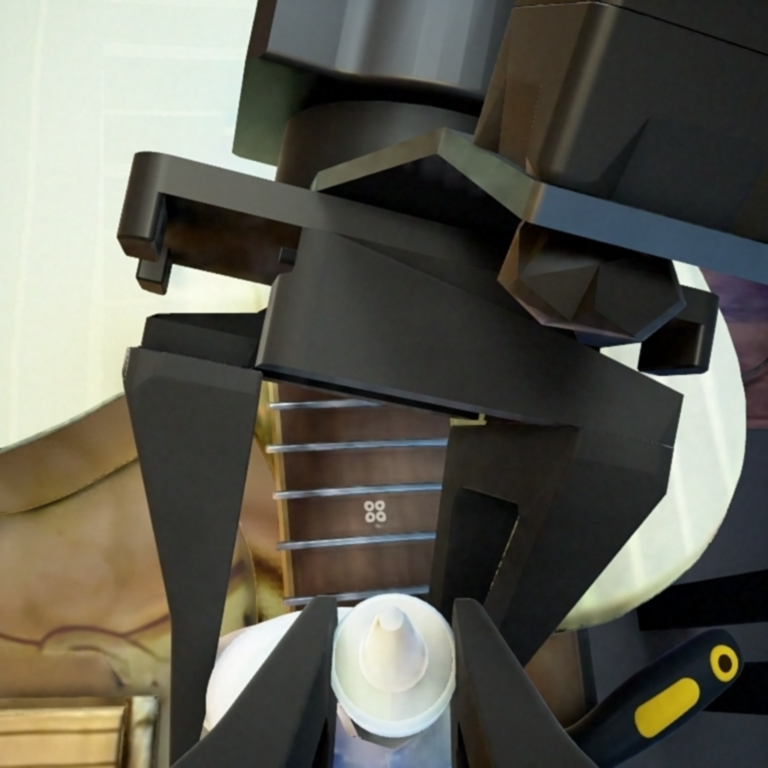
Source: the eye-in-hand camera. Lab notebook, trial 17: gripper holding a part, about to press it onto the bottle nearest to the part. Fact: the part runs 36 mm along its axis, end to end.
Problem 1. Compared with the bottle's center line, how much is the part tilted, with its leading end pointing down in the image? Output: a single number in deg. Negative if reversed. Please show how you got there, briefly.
Leading end at (394, 671)
30 mm back along its center line: (391, 628)
If it were straight, that would be at (475, 670)
The difference has a component of 37.5 px up in the image
At about 10.34 px/mm, that's 37.5 / 10.34 = 3.6 mm
Its tail end leans asin(3.6 / 30) = 7° that way, so its leading end points down in the image
Answer: 7
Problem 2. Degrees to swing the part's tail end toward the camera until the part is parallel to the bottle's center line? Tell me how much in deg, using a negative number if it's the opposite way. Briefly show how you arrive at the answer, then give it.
Leading end at (394, 671)
30 mm back along its center line: (391, 628)
If it were straight, that would be at (475, 670)
The difference has a component of 79.6 px toward the camera
At about 9.39 px/mm, that's 79.6 / 9.39 = 8.5 mm
Its tail end leans asin(8.5 / 30) = 16° that way, so its leading end points away from the camera
Answer: -16
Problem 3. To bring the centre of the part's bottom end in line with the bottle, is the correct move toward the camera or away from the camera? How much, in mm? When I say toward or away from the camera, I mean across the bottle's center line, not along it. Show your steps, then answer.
Leading end at (394, 671), bottle at (389, 699)
Gap along the axis ≈ 3.9 mm
Pushed straight on, it lands at (386, 671)
Its miss has a component of 3.5 px toward the camera
Scale that way ≈ 7.0 px/mm
Offset = 3.5 / 7.0 = 0.5 mm
Answer: 0.5 mm away
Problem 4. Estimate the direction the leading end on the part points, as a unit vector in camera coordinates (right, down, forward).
[0.02, 0.45, 0.89]
